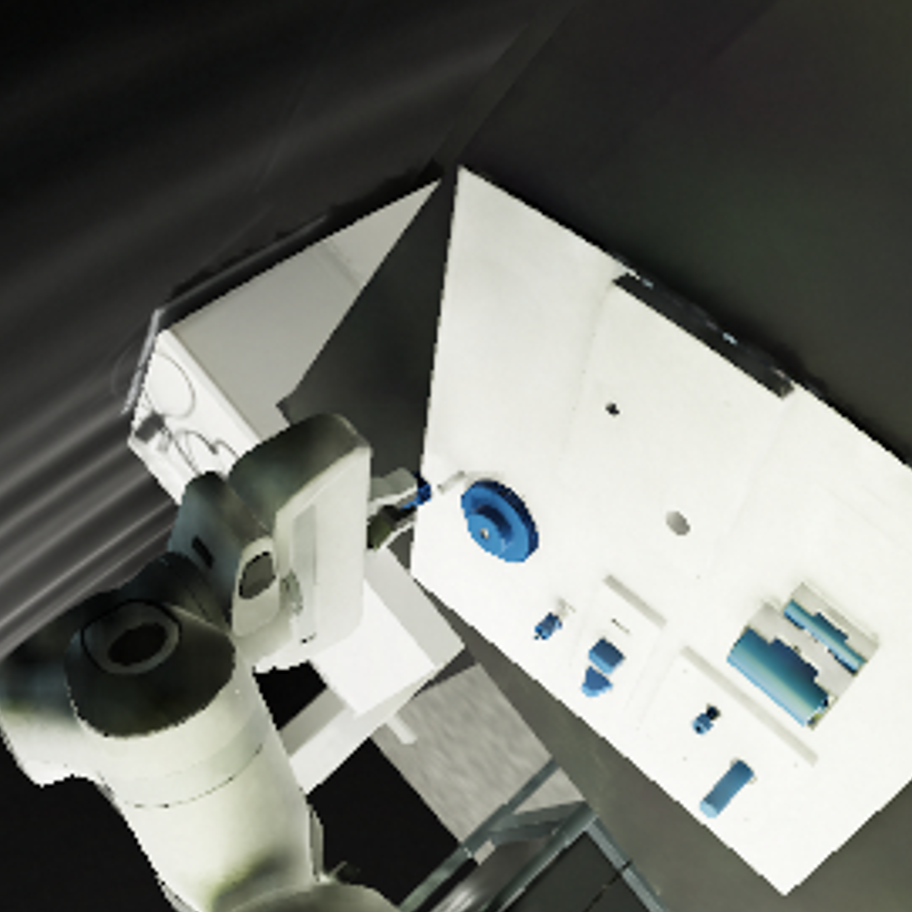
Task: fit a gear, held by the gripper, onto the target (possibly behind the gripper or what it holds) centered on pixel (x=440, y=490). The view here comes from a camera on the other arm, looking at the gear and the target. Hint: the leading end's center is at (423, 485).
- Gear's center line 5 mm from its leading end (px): (417, 489)

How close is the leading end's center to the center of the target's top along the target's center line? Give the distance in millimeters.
Hard to tell at this size: probably 0 to 70 mm. A closer look would settle it.
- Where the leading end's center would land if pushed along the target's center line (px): (433, 479)

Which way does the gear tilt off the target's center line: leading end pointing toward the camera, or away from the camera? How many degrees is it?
Can't tell exactly from this view: probably between 23° toward and 6° away. A closer look or another angle would help.

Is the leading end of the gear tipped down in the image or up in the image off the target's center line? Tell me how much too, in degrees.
Can't tell exactly from this view: somewhere between 2° up and 27° down. I'd look again from closer, or from another side.

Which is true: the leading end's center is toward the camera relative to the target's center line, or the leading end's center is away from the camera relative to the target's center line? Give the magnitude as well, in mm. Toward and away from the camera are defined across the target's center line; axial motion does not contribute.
Hard to tell from this view: somewhere between 13.0 mm toward and 5.0 mm away. A closer look or another angle would help.
